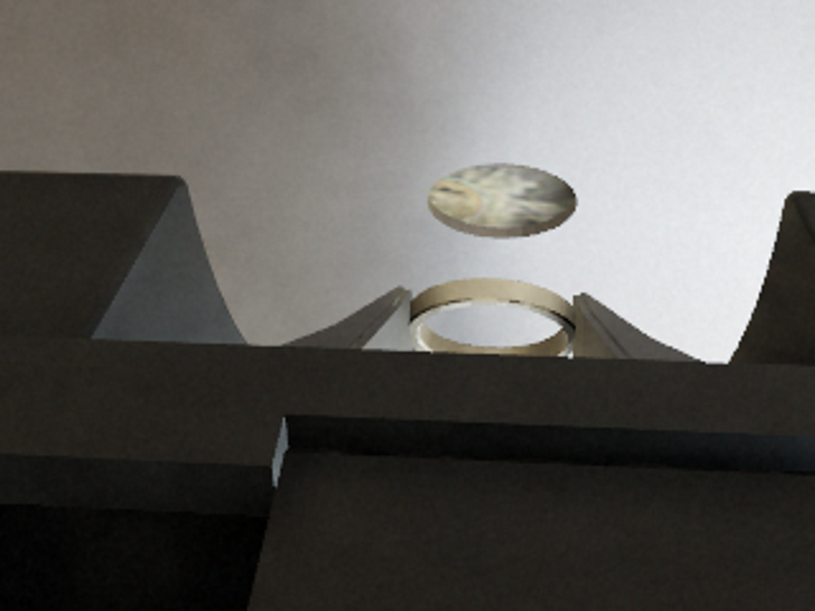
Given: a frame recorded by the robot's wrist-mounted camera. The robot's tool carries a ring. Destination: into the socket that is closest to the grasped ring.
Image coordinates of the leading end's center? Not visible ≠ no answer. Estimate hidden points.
(491, 317)

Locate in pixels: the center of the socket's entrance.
(501, 203)

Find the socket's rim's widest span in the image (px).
150 px

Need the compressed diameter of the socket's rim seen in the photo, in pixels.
75 px

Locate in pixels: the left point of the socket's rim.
(426, 202)

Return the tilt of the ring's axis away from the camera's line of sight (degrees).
69°

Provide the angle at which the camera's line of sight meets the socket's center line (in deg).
64°

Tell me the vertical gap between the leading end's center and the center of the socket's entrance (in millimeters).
21.5 mm

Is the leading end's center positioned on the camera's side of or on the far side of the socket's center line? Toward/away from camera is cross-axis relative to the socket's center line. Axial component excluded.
Camera's side

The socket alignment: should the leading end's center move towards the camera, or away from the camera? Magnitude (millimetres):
Away, 3.7 mm

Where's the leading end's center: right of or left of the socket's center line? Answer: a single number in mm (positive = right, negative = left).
-2.3

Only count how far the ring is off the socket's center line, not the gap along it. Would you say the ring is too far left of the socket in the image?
Yes
